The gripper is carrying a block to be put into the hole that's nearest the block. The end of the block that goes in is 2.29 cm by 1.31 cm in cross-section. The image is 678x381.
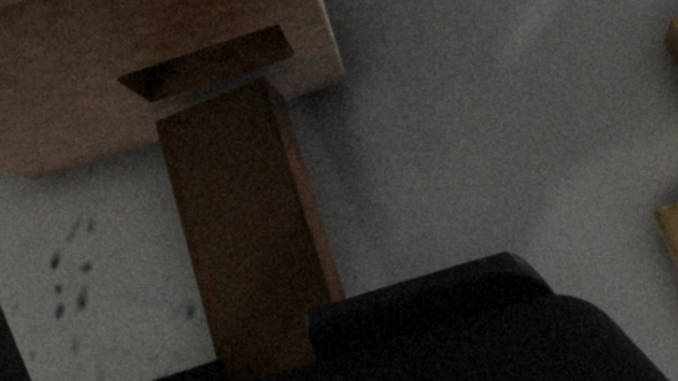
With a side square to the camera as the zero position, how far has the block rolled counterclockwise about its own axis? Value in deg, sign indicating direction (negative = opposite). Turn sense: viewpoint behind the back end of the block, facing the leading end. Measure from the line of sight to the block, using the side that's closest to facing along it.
16
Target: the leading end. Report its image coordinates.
(220, 107)
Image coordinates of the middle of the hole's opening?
(209, 66)
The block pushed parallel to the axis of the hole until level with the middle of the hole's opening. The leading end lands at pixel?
(214, 89)
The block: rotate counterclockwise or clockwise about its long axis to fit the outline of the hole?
clockwise
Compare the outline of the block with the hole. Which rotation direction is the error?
Counterclockwise
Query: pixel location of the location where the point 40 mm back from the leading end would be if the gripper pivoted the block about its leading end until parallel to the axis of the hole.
(276, 314)
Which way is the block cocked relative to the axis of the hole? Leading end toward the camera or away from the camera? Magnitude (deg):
away, 6°
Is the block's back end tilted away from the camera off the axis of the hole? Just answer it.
no
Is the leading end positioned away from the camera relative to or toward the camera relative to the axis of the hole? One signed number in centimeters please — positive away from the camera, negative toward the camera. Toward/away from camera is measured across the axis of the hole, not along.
1.4
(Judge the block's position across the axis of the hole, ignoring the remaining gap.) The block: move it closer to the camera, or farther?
Closer
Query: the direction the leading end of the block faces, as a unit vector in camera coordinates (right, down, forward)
[-0.28, -0.91, 0.29]
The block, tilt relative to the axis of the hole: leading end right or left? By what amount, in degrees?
left, 1°
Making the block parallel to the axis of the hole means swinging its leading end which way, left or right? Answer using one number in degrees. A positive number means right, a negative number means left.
1
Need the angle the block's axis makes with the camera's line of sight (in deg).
69°
